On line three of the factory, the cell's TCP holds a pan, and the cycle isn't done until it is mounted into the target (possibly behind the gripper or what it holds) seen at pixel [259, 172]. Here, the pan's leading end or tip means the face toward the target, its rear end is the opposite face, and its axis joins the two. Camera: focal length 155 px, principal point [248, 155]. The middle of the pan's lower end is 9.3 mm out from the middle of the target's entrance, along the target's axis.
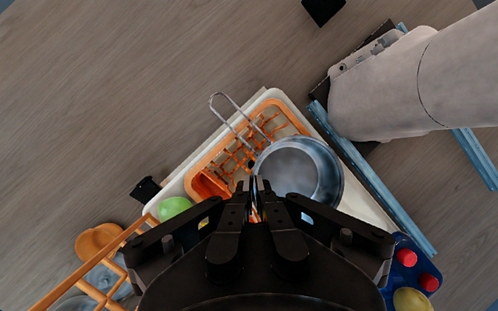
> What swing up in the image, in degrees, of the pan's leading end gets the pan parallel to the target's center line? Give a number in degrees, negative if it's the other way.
2
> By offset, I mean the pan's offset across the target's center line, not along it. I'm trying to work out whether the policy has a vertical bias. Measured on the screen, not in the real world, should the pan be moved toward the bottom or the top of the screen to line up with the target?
Top
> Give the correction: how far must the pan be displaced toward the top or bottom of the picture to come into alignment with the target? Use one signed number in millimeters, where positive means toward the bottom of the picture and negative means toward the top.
-6.2 mm
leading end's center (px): [288, 178]
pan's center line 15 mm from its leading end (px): [293, 181]
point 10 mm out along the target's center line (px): [261, 174]
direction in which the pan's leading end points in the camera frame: [-0.10, -0.05, 0.99]
